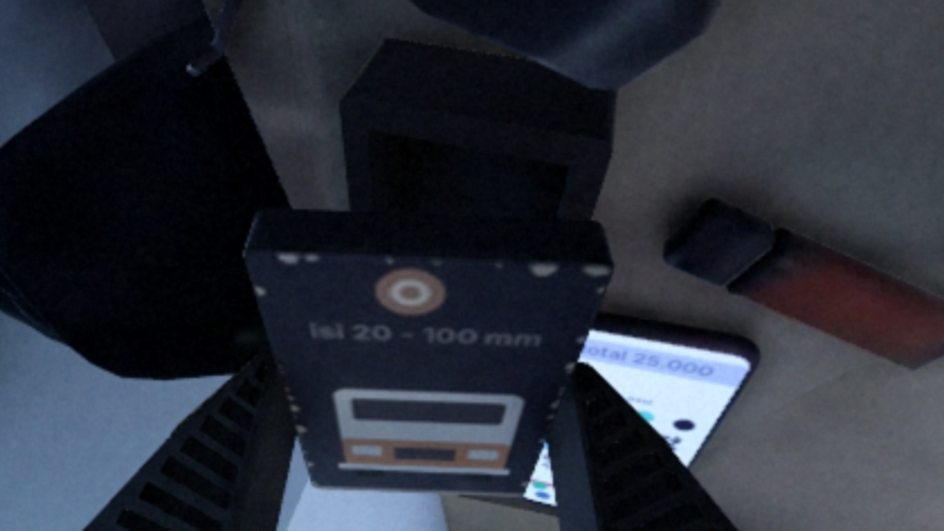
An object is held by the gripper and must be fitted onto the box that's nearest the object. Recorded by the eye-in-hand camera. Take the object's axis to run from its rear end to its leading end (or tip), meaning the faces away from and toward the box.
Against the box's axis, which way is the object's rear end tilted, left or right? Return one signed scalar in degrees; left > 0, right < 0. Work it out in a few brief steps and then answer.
Leading end at (423, 370)
10 mm back along its center line: (422, 410)
If it were straight, that would be at (411, 409)
The difference has a component of 11.0 px right
At about 4.64 px/mm, that's 11.0 / 4.64 = 2.4 mm
Its rear end leans asin(2.4 / 10) = 14° that way, so its leading end points left
Answer: -14
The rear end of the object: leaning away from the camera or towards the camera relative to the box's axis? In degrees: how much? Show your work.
If it were straight, the object would be seen about 59° from end-on
It's seen about 57° from end-on
Its rear end leans 59 - 57 = 2° towards the camera, so its leading end points away from the camera
Answer: Towards, 2°
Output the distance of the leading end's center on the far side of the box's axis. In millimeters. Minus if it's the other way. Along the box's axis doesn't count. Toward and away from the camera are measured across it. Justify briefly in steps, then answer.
Leading end at (423, 370), box at (457, 269)
Gap along the axis ≈ 34.8 mm
Pushed straight on, it lands at (458, 263)
Its miss has a component of 6.3 px towards the camera
Scale that way ≈ 2.48 px/mm
Offset = 6.3 / 2.48 = 2.5 mm
Answer: -2.5
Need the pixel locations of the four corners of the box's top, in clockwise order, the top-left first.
(336, 91), (618, 140), (537, 388), (362, 344)
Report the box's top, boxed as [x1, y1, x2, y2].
[336, 91, 618, 388]
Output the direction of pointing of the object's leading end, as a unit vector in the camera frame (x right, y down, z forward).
[0.03, -0.73, 0.68]
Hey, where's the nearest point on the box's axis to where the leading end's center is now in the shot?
(422, 376)
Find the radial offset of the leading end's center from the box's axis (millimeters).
2.5 mm
